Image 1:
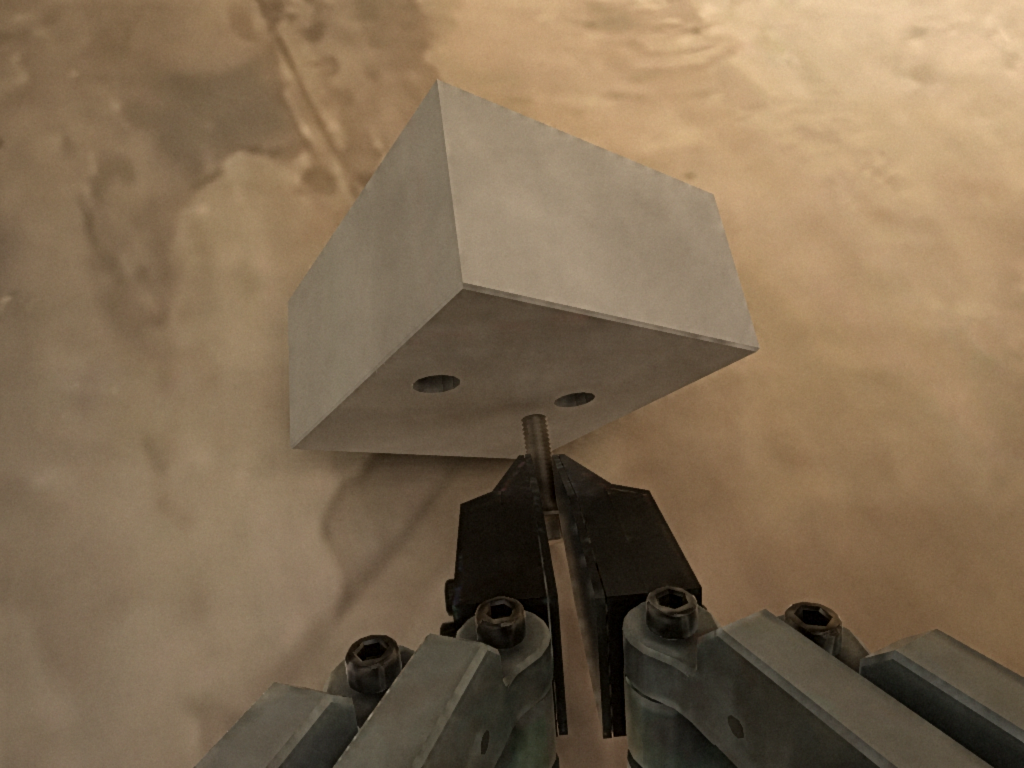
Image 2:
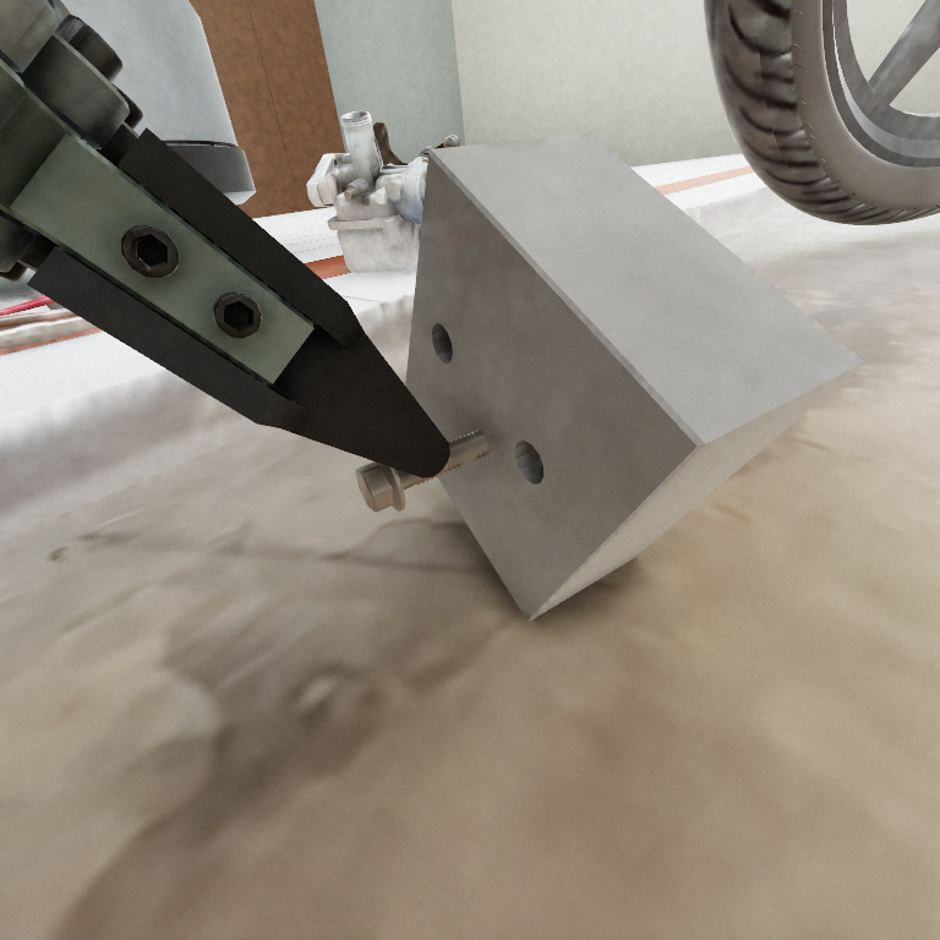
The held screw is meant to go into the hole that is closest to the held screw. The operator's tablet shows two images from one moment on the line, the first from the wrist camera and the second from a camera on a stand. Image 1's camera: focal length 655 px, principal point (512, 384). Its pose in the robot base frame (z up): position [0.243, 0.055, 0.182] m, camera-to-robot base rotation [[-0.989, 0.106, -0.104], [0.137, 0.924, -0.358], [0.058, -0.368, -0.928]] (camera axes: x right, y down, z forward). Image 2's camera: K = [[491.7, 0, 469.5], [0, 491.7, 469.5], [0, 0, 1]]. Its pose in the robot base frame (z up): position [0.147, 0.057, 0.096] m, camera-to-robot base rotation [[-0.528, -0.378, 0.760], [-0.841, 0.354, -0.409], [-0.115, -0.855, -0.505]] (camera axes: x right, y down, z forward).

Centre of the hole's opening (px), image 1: (574, 400)
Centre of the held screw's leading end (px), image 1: (533, 417)
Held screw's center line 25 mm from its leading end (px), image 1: (550, 535)
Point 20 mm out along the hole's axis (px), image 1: (590, 488)
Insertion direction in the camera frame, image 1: [-0.14, -0.92, 0.36]
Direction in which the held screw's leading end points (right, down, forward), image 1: [-0.13, -0.93, 0.35]
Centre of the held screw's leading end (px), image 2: (484, 442)
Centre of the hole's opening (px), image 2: (528, 462)
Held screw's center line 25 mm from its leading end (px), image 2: (371, 487)
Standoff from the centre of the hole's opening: 3.6 mm
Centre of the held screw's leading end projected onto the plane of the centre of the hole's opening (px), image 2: (498, 436)
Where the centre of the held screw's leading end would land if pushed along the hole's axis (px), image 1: (531, 401)
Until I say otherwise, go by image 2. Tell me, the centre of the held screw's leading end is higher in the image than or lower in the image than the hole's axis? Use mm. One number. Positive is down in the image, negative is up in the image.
-7.2
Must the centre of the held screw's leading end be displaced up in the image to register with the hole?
No
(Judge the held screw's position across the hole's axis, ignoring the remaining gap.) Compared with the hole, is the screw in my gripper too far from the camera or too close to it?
It's too far from the camera.
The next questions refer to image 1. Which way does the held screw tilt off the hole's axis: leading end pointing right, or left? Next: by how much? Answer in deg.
Right, 1°
